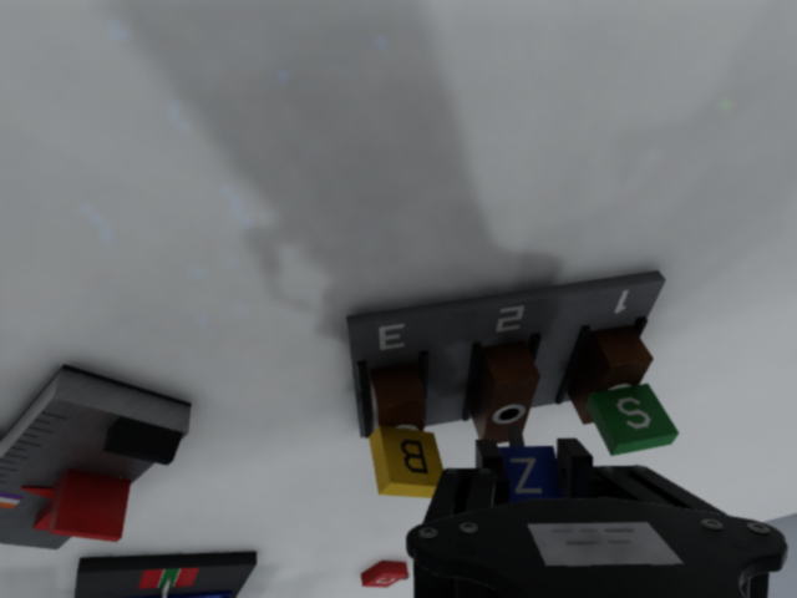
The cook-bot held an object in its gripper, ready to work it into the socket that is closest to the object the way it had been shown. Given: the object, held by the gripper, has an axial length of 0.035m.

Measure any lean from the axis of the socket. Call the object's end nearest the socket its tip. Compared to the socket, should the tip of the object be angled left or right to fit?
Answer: Left.
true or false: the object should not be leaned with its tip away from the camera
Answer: true
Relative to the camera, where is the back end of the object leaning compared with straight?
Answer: Toward the camera
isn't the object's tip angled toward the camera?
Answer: no
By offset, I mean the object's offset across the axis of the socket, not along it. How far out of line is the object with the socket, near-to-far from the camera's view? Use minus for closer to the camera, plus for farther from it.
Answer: +2.1 mm
